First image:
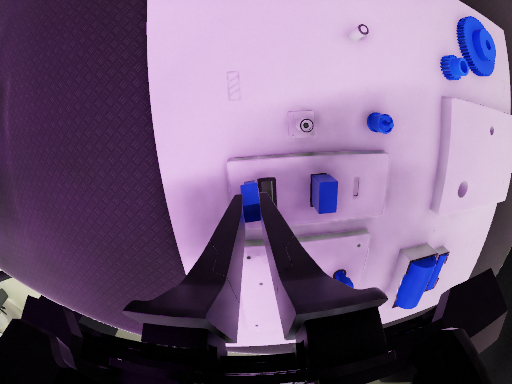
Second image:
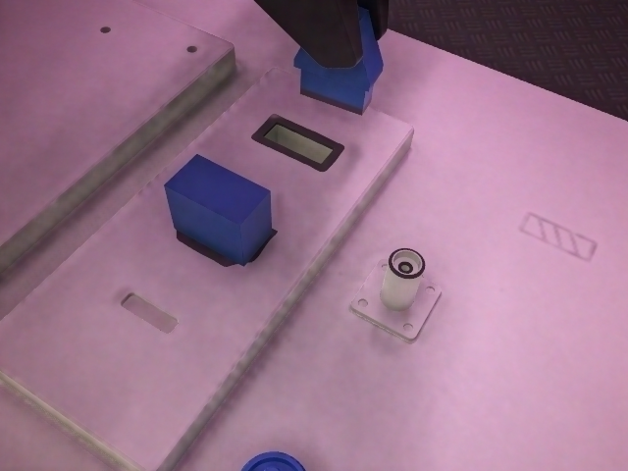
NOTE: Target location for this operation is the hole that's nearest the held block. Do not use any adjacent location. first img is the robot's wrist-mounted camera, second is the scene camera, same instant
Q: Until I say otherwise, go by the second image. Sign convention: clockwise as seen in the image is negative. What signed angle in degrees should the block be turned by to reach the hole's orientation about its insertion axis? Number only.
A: -6
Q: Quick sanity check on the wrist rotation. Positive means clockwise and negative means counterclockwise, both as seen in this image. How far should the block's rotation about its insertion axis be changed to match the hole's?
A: 6°
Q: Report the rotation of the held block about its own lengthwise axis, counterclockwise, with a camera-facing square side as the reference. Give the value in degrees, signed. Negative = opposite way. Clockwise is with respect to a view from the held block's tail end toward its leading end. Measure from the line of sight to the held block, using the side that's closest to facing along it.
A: -21
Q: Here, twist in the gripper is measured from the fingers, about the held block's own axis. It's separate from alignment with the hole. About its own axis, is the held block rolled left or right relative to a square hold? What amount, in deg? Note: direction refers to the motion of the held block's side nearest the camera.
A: Right, 6°
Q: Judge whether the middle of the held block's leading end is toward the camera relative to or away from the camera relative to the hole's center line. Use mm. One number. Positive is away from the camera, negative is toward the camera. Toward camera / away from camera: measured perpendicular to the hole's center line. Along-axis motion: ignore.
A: 6
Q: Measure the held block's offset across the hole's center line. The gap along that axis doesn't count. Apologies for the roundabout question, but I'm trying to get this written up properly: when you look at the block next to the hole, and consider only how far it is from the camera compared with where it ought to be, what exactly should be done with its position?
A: Move it closer to the camera
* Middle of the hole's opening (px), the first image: (267, 195)
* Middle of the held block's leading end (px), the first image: (252, 194)
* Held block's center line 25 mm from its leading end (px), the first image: (252, 212)
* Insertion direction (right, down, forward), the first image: [-0.02, -0.34, 0.94]
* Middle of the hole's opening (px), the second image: (298, 142)
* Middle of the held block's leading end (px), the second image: (335, 97)
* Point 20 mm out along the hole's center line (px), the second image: (300, 85)
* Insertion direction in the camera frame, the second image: [-0.05, 0.60, 0.80]
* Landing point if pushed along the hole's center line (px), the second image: (332, 129)
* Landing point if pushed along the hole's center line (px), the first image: (251, 188)
